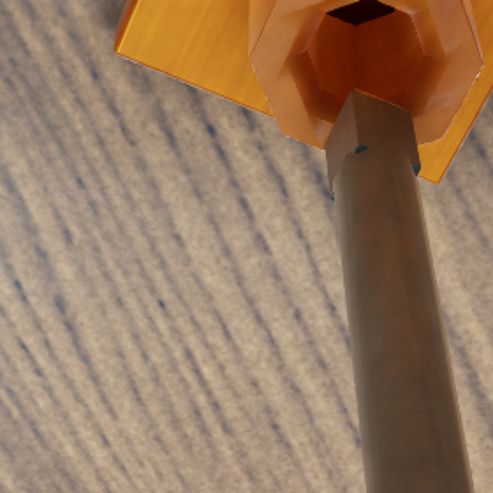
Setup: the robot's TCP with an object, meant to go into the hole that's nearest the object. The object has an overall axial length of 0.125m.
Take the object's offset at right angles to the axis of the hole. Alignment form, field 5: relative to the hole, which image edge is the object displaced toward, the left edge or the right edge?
Left edge
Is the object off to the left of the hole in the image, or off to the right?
It's off to the left.
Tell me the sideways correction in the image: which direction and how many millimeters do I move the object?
Right, 0.7 mm
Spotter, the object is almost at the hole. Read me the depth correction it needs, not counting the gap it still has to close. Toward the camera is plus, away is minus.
+5.6 mm
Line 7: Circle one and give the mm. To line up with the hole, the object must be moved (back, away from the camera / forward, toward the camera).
Forward, toward the camera, 5.6 mm
